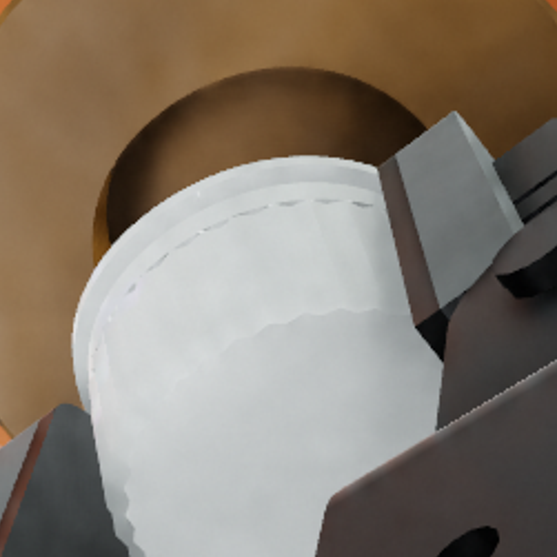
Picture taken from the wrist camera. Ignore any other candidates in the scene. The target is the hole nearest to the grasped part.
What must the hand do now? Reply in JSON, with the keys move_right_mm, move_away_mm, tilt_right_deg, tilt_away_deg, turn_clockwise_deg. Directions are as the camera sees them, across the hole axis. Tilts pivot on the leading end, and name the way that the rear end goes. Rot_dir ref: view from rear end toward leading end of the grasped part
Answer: {"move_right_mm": -0.5, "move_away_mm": -0.2, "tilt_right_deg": -9, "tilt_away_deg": -11, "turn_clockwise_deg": 0}
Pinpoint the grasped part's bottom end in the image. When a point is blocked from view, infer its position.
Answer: (281, 338)
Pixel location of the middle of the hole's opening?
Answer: (279, 245)
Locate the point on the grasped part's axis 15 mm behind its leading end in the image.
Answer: (309, 446)
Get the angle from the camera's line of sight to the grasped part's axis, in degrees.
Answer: 31 degrees
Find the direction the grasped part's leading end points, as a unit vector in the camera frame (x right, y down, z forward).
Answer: [-0.13, -0.49, 0.86]
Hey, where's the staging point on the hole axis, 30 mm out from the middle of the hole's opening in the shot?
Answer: (273, 350)
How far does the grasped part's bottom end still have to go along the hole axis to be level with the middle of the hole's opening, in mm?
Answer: 26.3 mm
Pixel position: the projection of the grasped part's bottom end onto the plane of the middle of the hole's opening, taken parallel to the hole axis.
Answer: (285, 248)
